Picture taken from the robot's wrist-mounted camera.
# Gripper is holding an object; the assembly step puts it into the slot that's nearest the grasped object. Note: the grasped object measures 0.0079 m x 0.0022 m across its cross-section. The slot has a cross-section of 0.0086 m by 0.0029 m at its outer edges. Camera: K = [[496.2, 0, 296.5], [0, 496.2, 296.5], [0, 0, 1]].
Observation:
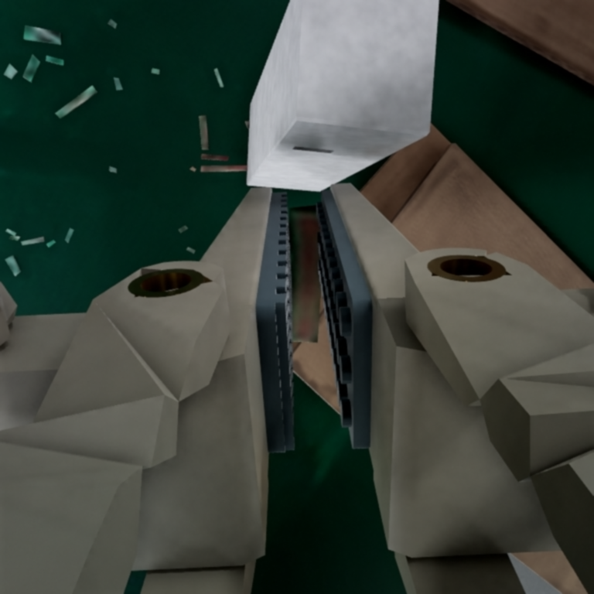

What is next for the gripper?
Tilt the object's back end 6 deg away from the camera, pivoting on its leading end. Twist it 12 deg clockwise, as seen from its back end. Then push it straight in.
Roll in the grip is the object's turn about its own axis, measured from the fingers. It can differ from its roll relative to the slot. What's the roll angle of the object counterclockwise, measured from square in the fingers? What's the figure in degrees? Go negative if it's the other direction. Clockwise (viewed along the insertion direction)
-1
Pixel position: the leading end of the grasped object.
[308, 203]
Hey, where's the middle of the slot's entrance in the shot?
[313, 150]
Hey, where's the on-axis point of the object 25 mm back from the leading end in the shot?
[301, 320]
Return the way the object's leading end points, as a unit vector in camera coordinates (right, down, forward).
[0.05, -1.00, 0.03]
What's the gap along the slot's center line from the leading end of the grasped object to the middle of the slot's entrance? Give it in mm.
11.4 mm
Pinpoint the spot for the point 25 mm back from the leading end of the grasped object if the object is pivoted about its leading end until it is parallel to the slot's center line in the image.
[301, 319]
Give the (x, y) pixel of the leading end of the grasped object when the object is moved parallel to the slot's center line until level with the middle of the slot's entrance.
[311, 149]
